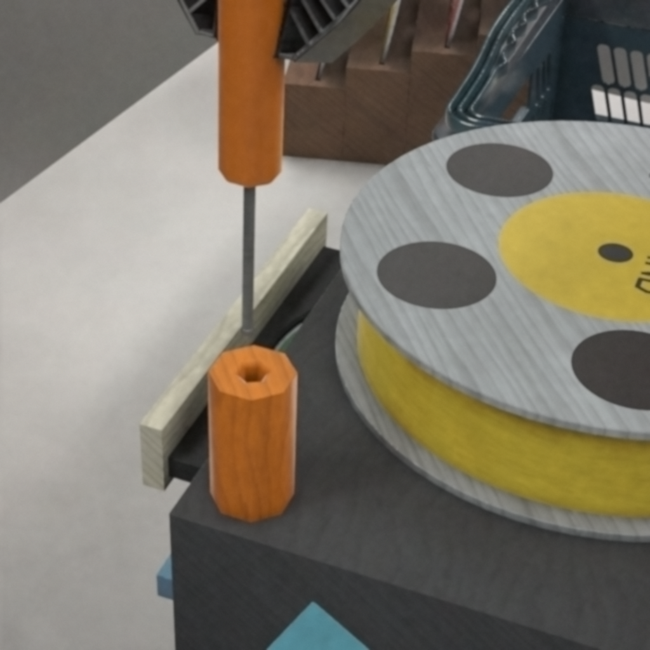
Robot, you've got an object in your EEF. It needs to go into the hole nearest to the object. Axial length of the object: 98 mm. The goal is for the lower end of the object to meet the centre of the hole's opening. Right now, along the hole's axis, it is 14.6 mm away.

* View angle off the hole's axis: 52°
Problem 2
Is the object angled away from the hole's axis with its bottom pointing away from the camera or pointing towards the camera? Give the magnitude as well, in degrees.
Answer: 0°
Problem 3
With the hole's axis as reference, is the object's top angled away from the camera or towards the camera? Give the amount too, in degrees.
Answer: 0°
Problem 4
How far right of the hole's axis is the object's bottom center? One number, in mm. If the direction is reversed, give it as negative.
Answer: -1
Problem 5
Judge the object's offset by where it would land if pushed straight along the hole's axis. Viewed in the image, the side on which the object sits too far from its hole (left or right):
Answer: Left
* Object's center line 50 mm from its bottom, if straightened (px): (247, 167)
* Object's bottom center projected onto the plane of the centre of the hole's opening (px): (247, 379)
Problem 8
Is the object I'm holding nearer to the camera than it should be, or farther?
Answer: It's nearer than it should be.
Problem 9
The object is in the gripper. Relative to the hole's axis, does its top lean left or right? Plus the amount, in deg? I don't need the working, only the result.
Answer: Right, 1°
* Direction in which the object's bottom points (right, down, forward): [-0.05, 0.81, 0.59]
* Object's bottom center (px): (247, 335)
